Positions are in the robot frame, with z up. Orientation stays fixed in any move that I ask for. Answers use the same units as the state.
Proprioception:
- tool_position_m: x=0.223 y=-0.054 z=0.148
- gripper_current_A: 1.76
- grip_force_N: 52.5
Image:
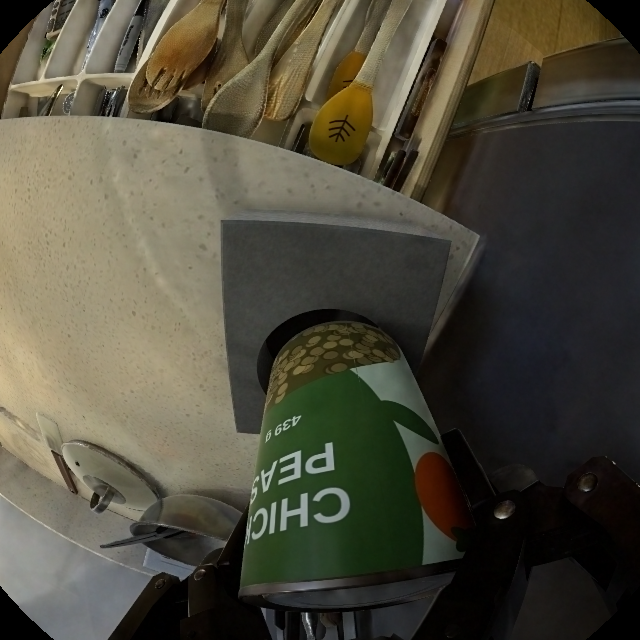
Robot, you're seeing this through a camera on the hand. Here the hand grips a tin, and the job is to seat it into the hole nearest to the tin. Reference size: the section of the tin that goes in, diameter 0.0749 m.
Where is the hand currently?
x=0.223 y=-0.054 z=0.148
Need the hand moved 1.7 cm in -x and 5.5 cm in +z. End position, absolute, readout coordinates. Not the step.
x=0.206 y=-0.054 z=0.203
